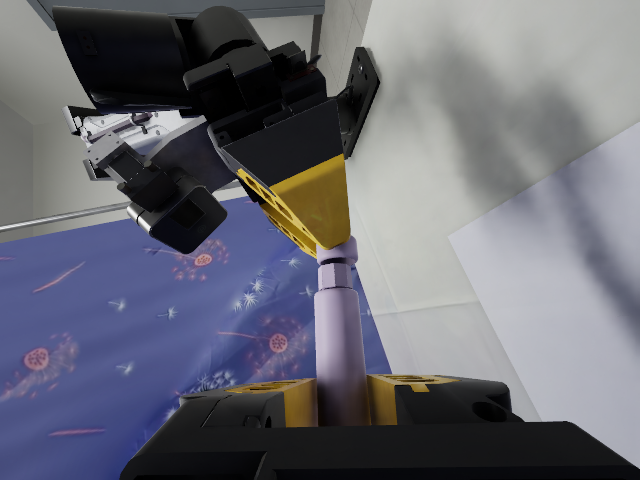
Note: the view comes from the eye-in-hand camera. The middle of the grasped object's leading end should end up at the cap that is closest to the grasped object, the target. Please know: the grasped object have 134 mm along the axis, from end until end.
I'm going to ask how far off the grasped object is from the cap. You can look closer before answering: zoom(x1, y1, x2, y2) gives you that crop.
zoom(210, 230, 390, 410)
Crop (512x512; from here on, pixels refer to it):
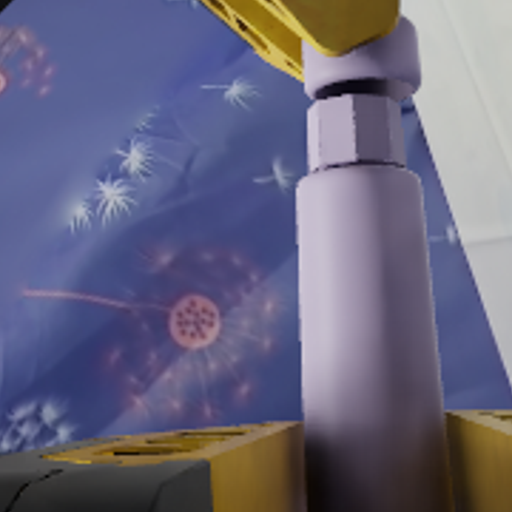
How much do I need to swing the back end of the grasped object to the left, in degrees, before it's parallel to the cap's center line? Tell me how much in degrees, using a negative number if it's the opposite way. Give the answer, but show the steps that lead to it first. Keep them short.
Leading end at (353, 108)
50 mm back along its center line: (373, 422)
If it were straight, that would be at (375, 421)
The difference has a component of 1.7 px to the left
At about 6.52 px/mm, that's 1.7 / 6.52 = 0.3 mm
Its back end leans asin(0.3 / 50) = 0° that way
=> 0
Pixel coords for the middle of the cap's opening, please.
(363, 93)
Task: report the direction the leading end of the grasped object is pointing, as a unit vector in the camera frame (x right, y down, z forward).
[-0.04, -0.92, 0.40]
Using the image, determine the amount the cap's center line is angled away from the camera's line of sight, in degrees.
73
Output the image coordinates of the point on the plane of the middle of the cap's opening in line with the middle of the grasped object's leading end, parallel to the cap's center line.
(352, 93)
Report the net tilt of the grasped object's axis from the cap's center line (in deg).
1
